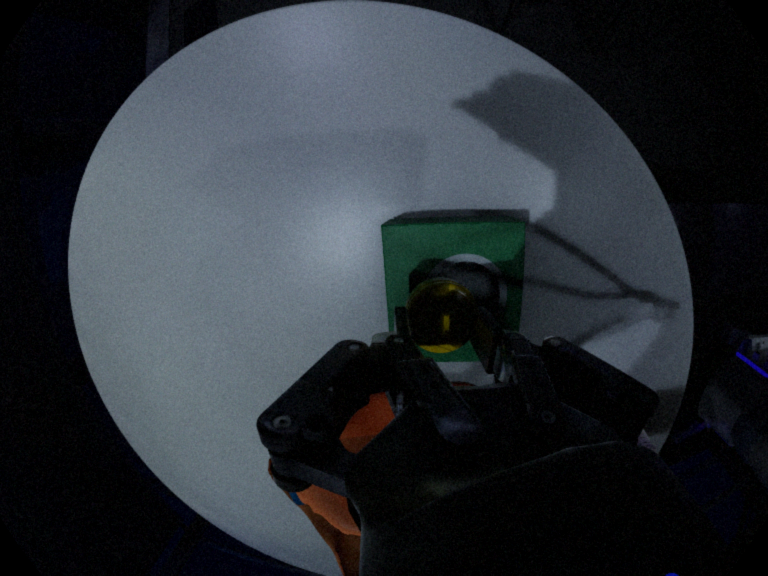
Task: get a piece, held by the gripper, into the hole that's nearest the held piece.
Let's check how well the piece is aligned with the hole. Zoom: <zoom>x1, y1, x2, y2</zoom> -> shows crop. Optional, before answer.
<zoom>340, 210, 530, 400</zoom>
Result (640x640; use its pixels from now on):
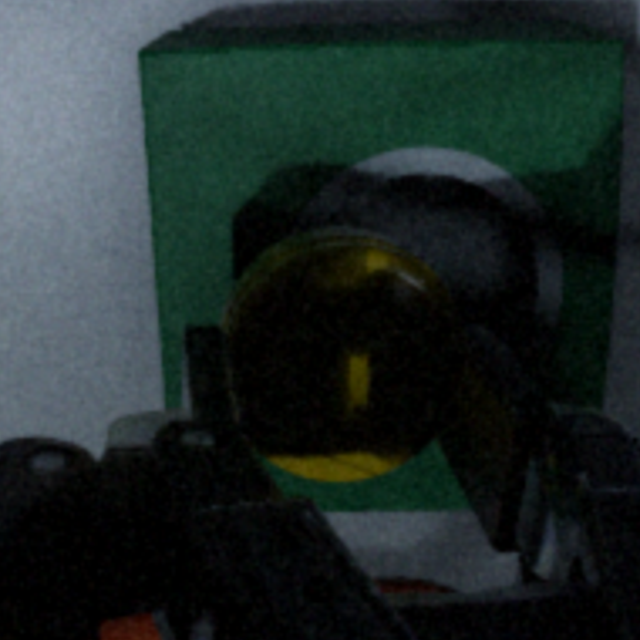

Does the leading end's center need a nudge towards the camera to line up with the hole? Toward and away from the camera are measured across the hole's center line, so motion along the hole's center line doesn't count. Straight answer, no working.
Yes

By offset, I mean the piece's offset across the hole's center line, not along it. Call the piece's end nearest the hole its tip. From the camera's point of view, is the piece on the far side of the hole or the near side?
The far side

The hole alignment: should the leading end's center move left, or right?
Right

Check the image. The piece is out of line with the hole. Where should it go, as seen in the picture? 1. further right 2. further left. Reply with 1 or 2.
1

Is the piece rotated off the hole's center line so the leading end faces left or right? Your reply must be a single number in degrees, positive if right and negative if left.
-9

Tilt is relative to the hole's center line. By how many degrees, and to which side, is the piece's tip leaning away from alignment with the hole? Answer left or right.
9 degrees, left

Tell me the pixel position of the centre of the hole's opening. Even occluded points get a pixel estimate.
(422, 289)

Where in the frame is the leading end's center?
(334, 341)

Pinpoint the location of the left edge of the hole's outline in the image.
(305, 301)

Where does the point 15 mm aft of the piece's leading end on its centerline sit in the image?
(347, 370)

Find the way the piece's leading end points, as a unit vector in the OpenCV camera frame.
[0.03, -0.23, 0.97]

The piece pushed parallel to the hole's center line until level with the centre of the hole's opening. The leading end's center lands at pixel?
(334, 324)

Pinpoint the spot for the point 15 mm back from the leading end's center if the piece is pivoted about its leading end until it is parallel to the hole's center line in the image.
(334, 378)
